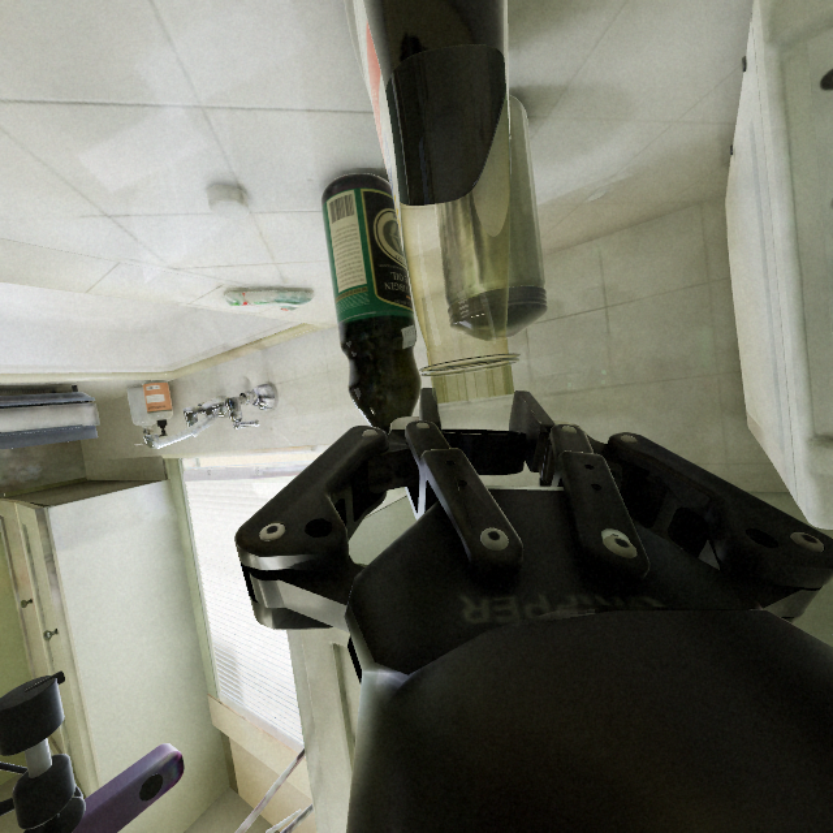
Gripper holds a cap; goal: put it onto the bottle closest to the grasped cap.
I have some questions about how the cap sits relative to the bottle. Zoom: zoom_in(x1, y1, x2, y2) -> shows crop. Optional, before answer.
zoom_in(390, 350, 540, 500)
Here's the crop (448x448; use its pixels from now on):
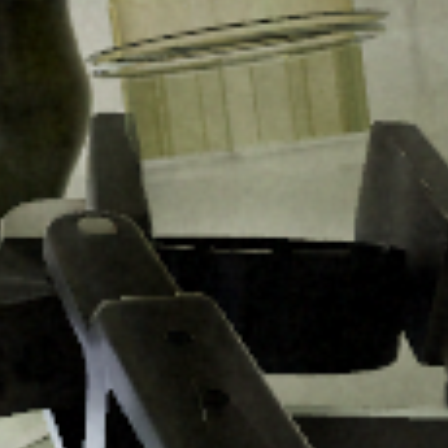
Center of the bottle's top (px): (247, 146)
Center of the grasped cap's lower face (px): (262, 242)
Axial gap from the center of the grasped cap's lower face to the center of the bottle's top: 14 mm
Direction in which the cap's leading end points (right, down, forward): [0.03, -1.00, -0.02]
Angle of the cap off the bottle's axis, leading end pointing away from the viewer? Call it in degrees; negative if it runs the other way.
3
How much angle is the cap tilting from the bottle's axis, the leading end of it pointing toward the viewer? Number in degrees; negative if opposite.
-3
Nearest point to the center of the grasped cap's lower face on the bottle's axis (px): (259, 243)
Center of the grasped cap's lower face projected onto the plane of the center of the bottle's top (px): (249, 146)
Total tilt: 10°
